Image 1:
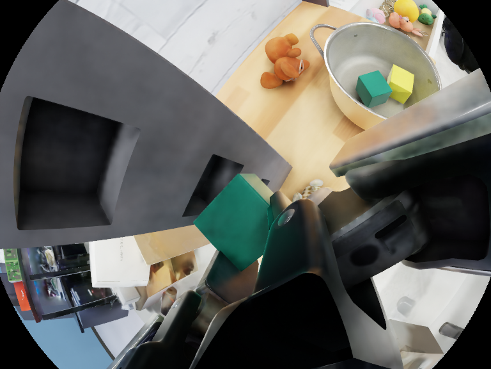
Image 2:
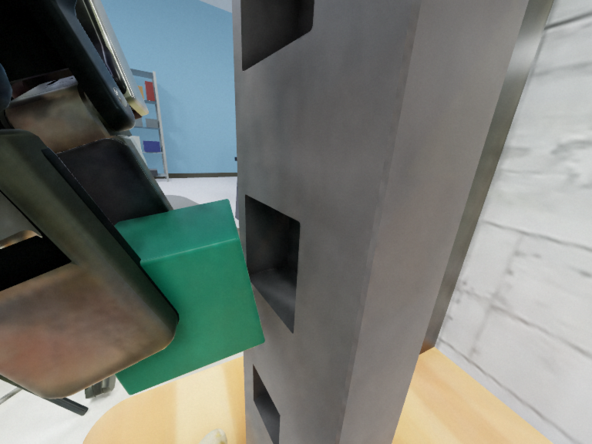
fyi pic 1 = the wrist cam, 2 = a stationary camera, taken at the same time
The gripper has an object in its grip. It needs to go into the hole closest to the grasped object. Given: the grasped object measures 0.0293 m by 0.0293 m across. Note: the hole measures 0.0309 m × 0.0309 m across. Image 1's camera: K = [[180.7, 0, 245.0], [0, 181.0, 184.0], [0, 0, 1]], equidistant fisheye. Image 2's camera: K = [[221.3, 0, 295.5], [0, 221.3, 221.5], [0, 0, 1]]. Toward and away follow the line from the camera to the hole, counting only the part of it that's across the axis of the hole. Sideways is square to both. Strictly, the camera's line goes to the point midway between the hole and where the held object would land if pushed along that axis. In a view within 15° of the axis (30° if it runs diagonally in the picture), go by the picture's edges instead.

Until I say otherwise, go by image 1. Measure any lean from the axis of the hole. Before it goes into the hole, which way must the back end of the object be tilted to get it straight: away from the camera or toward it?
The back end must be tilted 15° toward the camera.
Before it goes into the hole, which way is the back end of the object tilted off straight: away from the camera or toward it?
The back end is tilted 15° away from the camera.
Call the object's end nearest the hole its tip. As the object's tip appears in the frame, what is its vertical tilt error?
Tip tilted up
